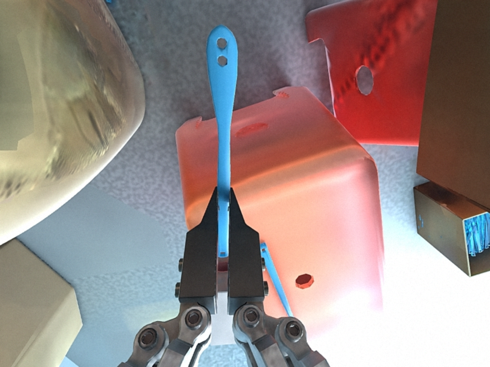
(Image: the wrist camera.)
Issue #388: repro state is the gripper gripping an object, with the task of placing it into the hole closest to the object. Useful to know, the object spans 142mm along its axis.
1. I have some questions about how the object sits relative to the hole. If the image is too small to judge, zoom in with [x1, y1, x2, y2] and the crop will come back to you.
[180, 200, 280, 300]
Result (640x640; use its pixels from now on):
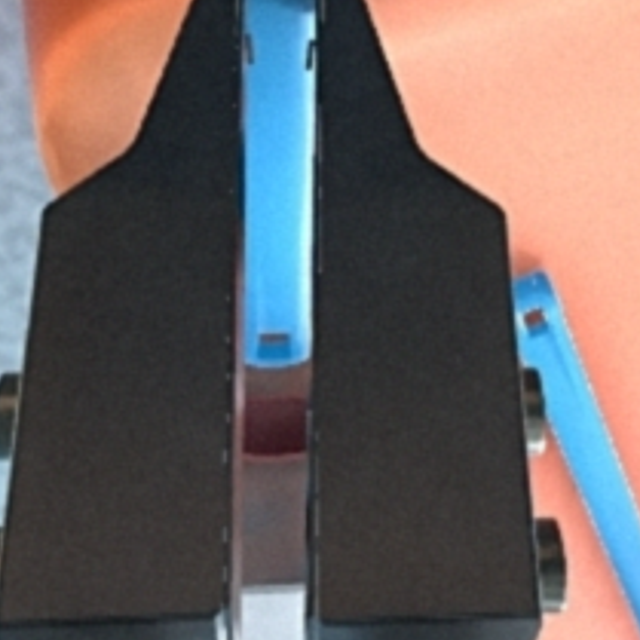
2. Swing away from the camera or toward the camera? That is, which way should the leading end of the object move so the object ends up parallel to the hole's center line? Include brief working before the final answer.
If it were straight, the object would be seen about 51° from end-on
It's seen about 31° from end-on
Its rear end leans 51 - 31 = 20° toward the camera, so its leading end points away from the camera
So: Toward
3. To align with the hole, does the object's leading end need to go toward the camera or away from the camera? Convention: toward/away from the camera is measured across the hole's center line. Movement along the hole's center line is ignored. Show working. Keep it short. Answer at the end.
Leading end at [273, 347], hole at [273, 427]
Gap along the axis ≈ 9.8 mm
Pushed straight in, it lands at [273, 415]
Its miss has a component of 11.4 px away from the camera
Scale that way ≈ 6.08 px/mm
Offset = 11.4 / 6.08 = 1.9 mm
So: Toward
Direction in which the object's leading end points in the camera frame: [-0.07, 0.74, 0.67]
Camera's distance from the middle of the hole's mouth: 18.7 cm
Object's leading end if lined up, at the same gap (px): [274, 358]
